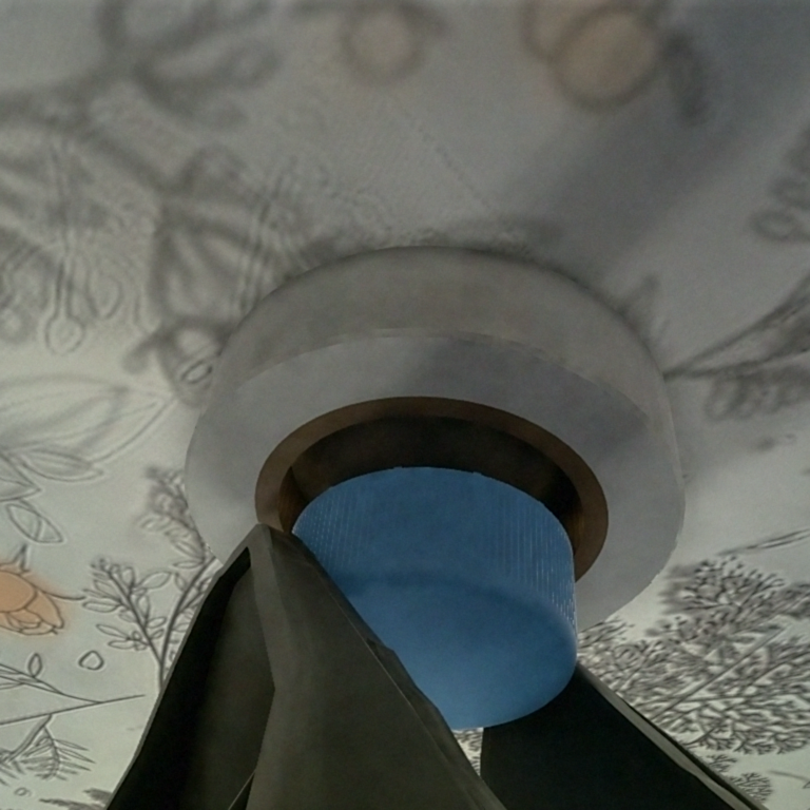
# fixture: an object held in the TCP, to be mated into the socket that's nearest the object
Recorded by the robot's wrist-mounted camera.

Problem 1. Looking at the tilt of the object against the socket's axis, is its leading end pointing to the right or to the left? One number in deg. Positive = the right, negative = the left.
-1
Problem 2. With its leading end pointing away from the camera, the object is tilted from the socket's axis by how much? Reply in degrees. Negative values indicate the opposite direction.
-1
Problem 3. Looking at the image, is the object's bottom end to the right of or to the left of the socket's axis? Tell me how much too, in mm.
Right, 0.5 mm
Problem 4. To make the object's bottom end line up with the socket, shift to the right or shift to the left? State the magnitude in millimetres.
Left, 0.5 mm
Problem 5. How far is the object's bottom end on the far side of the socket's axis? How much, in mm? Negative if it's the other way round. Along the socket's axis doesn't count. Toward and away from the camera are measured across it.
+1.9
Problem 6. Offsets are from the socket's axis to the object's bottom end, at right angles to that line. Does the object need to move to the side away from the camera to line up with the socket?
No
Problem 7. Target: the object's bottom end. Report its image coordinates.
[430, 557]
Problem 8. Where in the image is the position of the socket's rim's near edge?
[437, 415]
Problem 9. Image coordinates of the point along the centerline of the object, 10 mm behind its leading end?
[425, 633]
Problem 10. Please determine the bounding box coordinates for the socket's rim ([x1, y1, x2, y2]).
[277, 415, 584, 610]
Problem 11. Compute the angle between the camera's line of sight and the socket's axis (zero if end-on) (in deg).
52 degrees
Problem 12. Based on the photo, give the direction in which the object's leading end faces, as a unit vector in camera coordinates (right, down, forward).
[0.07, -0.71, 0.70]
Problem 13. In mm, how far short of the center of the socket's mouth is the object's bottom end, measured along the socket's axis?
3.3 mm
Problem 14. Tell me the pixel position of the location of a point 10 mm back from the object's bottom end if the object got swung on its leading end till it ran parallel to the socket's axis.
[424, 632]
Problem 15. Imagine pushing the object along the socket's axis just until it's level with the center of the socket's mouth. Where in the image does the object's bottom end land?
[432, 534]
